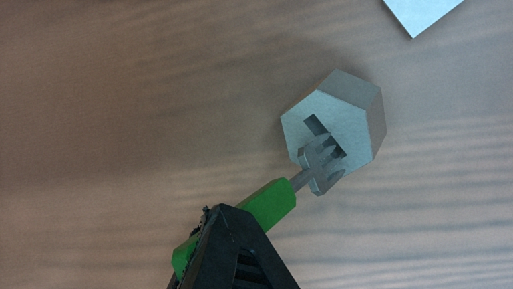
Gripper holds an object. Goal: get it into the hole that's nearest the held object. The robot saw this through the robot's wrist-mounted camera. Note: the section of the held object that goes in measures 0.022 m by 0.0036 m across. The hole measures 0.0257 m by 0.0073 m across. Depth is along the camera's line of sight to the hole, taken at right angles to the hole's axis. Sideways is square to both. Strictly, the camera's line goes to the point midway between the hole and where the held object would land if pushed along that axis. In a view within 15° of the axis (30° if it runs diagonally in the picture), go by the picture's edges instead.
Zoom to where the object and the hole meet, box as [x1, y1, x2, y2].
[200, 39, 450, 289]
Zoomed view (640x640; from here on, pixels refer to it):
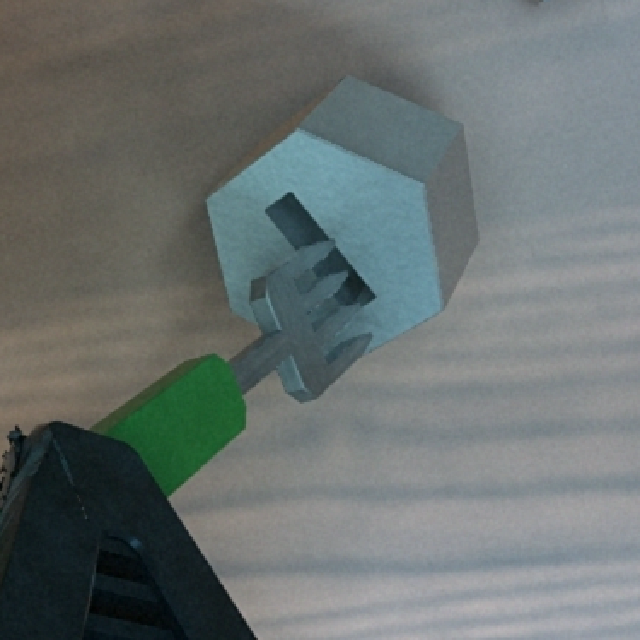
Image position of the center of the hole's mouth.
(320, 253)
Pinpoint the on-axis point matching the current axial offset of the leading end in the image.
(315, 260)
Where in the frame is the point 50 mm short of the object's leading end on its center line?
(227, 384)
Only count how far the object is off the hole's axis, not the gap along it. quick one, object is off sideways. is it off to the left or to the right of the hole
to the right
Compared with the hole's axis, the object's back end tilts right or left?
left
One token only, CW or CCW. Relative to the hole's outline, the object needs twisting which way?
CCW
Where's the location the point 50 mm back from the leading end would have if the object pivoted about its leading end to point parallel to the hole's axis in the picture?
(246, 441)
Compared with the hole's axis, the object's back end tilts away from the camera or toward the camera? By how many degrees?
toward, 7.2°
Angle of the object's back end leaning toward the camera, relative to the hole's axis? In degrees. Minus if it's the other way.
7.2
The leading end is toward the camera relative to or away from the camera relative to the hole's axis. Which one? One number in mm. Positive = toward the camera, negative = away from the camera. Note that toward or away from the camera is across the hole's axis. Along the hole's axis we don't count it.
-1.6
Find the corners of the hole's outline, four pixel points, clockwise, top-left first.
(263, 210), (290, 190), (377, 297), (348, 315)
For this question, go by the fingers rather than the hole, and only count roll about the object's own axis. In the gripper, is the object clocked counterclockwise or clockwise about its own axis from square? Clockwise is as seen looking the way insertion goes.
clockwise
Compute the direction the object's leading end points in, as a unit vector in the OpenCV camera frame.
[0.49, -0.26, 0.83]
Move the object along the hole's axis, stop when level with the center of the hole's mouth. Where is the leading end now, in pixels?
(350, 283)
